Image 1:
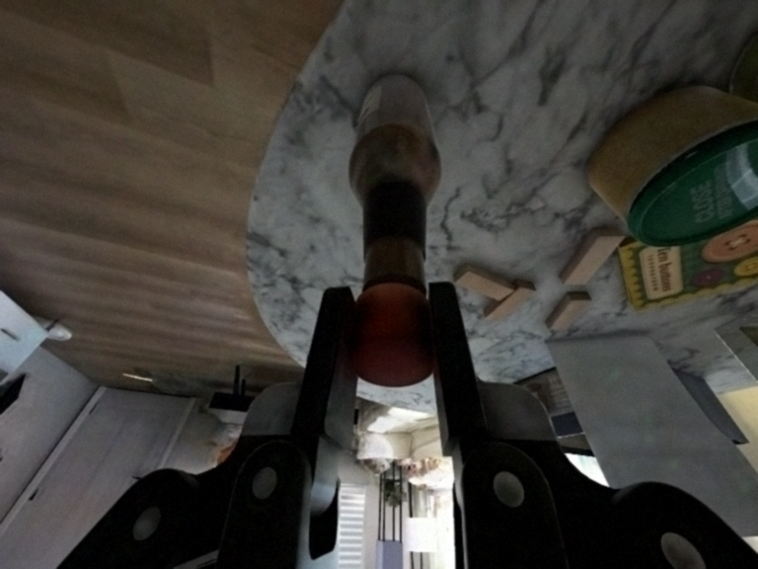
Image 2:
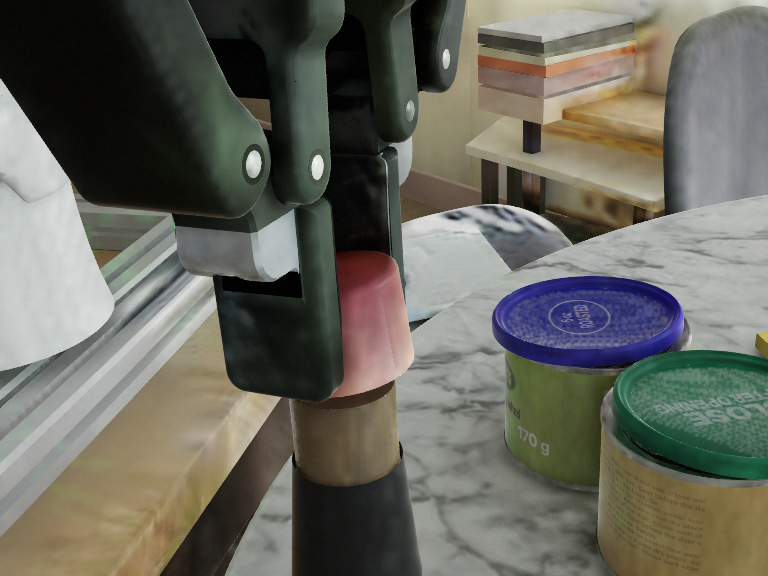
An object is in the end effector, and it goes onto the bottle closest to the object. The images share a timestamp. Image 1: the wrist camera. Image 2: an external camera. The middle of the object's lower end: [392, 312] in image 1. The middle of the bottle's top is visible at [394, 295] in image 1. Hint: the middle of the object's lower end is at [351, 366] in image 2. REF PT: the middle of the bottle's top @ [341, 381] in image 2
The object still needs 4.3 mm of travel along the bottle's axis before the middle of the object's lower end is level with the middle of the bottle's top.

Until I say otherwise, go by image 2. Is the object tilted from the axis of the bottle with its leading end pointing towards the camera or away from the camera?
Towards
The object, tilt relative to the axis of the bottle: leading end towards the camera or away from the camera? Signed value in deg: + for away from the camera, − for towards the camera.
-3.9
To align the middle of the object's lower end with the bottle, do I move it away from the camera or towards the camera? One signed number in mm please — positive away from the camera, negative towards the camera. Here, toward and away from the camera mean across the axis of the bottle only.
2
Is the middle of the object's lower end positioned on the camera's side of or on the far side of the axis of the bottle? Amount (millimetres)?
Camera's side, 2 mm
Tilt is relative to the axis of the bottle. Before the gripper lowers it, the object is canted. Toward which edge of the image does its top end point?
Left
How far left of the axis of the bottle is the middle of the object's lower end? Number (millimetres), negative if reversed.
-2
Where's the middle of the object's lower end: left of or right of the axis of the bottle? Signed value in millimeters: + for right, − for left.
2
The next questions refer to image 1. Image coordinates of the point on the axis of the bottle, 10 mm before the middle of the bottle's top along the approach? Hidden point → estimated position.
[394, 322]
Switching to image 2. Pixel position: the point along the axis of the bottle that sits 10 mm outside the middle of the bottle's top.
[337, 335]
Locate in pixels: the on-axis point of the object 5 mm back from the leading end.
[345, 343]
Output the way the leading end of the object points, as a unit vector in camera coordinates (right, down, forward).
[0.20, 0.92, 0.35]
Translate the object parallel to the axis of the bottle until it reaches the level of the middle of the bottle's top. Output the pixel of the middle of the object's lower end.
[352, 386]
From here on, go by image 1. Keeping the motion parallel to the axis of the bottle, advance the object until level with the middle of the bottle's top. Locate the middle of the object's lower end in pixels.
[392, 301]
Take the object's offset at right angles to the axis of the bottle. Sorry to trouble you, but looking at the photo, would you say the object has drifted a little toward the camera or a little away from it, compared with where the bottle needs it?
away
